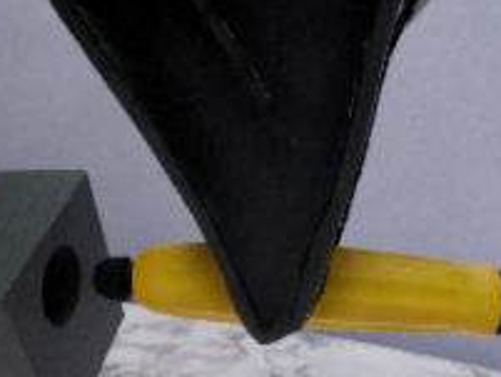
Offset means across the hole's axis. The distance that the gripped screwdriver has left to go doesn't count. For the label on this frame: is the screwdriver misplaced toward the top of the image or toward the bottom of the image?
Top
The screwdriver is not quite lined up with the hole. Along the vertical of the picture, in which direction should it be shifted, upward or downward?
Downward
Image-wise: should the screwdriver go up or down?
Down
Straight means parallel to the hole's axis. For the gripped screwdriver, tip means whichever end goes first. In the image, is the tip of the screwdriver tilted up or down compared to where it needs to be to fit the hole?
down
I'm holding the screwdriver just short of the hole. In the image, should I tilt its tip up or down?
Up
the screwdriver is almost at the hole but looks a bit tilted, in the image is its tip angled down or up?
its tip is angled down.
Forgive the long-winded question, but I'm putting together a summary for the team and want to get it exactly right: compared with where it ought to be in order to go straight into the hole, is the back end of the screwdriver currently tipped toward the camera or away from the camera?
Toward
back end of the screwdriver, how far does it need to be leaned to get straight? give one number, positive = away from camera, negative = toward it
+1.9°
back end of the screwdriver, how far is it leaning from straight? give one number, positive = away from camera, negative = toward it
-1.9°
